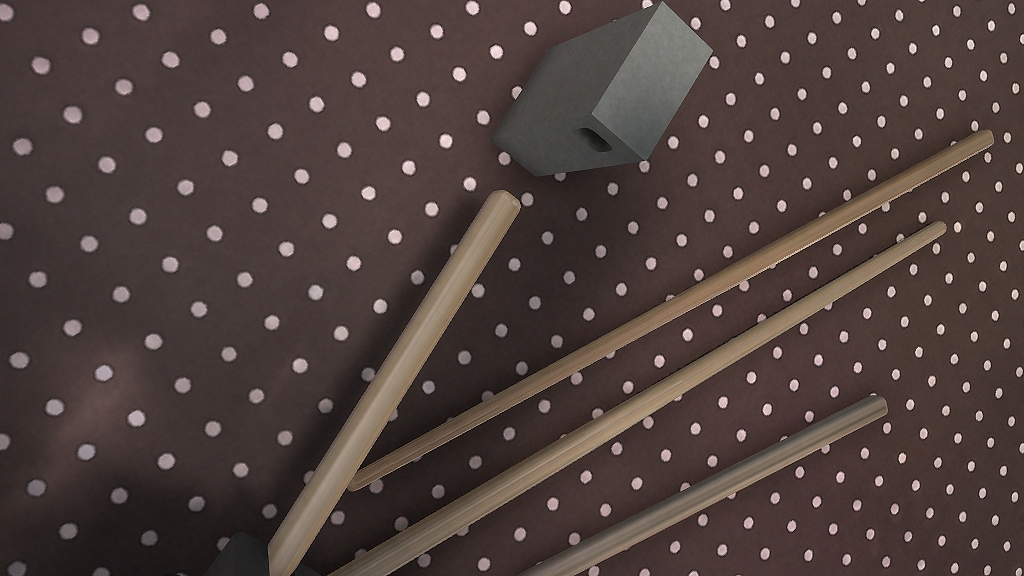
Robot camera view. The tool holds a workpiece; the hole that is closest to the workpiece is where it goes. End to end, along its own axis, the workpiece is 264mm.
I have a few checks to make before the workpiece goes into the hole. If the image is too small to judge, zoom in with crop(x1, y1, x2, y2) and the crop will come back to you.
crop(360, 10, 690, 340)
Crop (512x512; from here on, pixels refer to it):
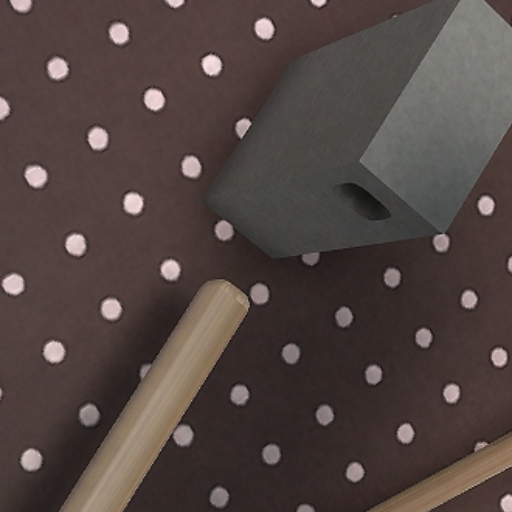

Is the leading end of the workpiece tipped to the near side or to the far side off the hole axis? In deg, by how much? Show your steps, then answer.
Leading end at (231, 288)
30 mm back along its center line: (116, 470)
If it were straight, that would be at (115, 470)
The difference has a component of 0.0 px to the far side
At about 1.01 px/mm, that's 0.0 / 1.01 = 0.0 mm
Its tail end leans asin(0.0 / 30) = 0° that way
So: 0°

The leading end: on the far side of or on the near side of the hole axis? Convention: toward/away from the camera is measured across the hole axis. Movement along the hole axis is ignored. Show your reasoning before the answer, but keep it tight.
Leading end at (231, 288), hole at (361, 202)
Gap along the axis ≈ 21.8 mm
Pushed straight in, it lands at (311, 162)
Its miss has a component of 6.6 px to the near side
Scale that way ≈ 2.68 px/mm
Offset = 6.6 / 2.68 = 2.5 mm
So: Near side

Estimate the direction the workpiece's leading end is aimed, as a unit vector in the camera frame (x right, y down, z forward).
[0.51, -0.84, 0.20]

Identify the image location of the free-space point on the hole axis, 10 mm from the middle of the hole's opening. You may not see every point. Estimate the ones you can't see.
(326, 258)
